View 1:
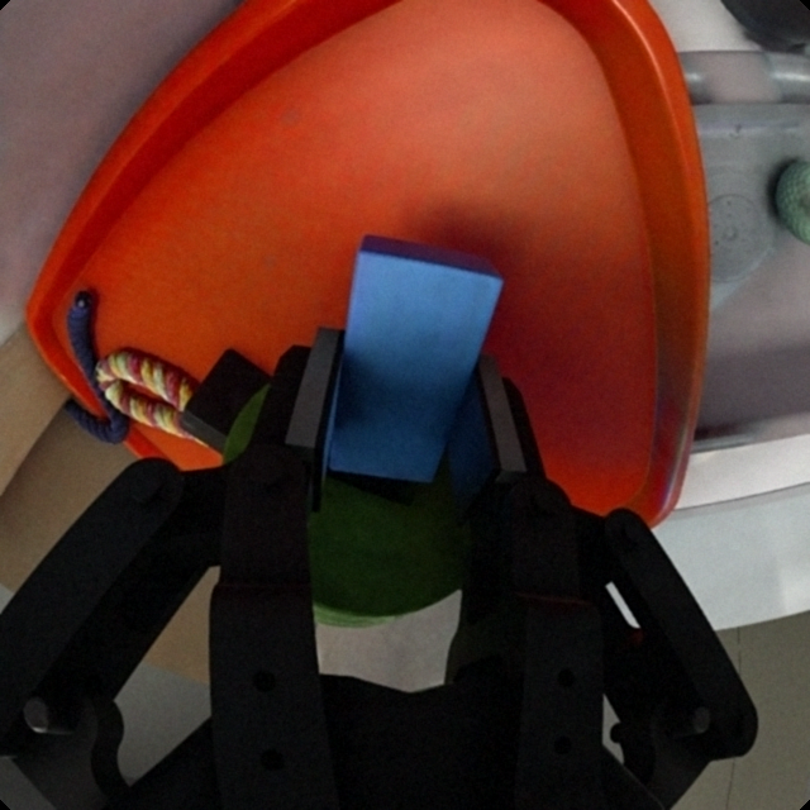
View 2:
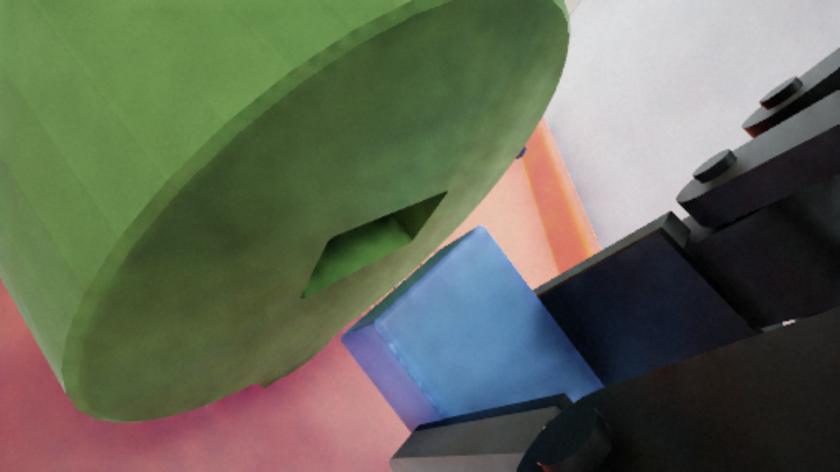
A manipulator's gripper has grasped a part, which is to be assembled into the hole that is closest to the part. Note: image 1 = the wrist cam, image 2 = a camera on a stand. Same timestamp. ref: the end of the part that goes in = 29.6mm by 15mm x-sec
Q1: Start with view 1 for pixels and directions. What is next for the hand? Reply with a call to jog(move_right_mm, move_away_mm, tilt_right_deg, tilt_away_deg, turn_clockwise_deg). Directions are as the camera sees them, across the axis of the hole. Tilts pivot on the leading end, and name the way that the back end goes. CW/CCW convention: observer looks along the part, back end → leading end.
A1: jog(-2.0, 1.8, 8, -13, 11)
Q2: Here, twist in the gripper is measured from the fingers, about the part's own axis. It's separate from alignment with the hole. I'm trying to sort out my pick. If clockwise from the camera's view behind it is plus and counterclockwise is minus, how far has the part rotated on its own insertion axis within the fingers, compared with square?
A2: 2°
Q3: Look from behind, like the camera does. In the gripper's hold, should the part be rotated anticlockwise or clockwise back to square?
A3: It should be rotated anticlockwise by 2 degrees.
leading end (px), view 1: (381, 459)
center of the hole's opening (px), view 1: (370, 467)
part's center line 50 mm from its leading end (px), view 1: (418, 299)
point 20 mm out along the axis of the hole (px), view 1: (385, 433)
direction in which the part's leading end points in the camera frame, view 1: [-0.20, 0.78, 0.59]
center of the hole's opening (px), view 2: (379, 240)
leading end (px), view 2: (412, 277)
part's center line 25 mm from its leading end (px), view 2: (500, 391)
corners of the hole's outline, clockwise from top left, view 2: (330, 237), (450, 189), (411, 242), (296, 302)
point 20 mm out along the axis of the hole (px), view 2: (453, 324)
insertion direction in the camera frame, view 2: [-0.66, -0.72, 0.23]
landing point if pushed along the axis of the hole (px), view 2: (377, 237)
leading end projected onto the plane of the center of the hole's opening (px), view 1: (374, 474)
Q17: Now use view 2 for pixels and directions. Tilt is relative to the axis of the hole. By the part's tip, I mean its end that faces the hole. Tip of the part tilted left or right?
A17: Right
